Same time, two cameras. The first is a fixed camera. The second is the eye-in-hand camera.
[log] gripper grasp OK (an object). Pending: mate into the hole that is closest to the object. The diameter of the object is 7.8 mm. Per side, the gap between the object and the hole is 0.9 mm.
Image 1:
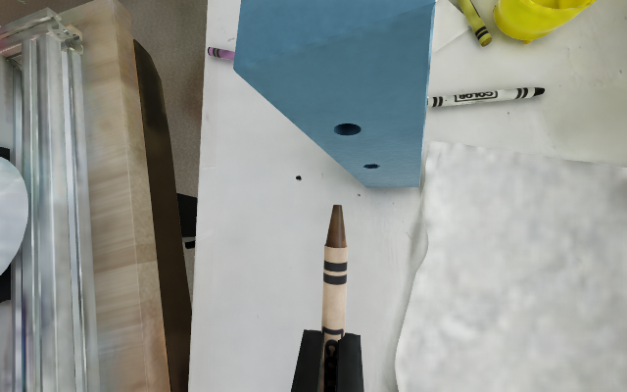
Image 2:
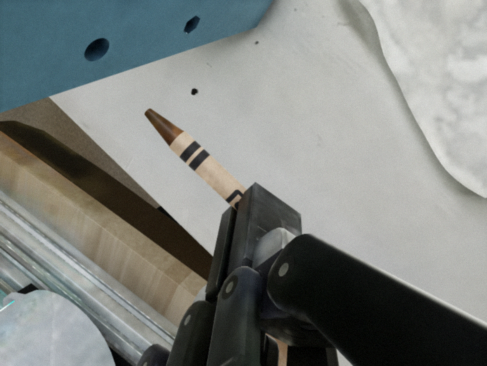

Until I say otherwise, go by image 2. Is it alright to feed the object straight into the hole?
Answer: No. Tilt the object's back end 4° left and 6° to the near side, pivoting on its leading end. Shift the object 2 mm right and 2 mm to the near side. Then guide it straight in.
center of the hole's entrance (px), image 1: [347, 129]
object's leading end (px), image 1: [337, 204]
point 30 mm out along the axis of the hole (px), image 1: [343, 216]
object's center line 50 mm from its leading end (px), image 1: [332, 355]
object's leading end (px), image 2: [147, 111]
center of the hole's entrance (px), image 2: [97, 50]
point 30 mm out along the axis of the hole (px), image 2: [157, 115]
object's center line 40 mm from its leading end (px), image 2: [234, 193]
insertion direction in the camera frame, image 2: [-0.68, -0.73, 0.05]
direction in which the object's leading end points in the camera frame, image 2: [-0.73, -0.69, -0.06]
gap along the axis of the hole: 26 mm
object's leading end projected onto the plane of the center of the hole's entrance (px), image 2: [95, 55]
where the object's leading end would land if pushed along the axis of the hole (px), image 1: [340, 130]
